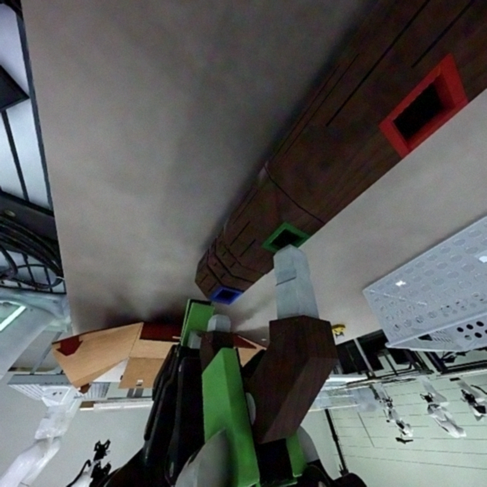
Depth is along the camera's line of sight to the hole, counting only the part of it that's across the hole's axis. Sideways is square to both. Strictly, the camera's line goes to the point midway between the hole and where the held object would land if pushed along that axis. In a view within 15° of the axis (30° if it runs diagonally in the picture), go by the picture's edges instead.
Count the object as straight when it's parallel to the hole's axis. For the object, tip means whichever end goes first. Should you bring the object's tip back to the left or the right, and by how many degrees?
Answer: The left, 11°

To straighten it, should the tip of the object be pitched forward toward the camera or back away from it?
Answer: The tip should be pitched back away from the camera.

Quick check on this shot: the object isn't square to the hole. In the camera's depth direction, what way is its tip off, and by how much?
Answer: Toward the camera, 8°

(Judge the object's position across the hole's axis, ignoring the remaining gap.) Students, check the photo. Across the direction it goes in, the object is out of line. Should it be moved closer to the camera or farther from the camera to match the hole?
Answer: Farther
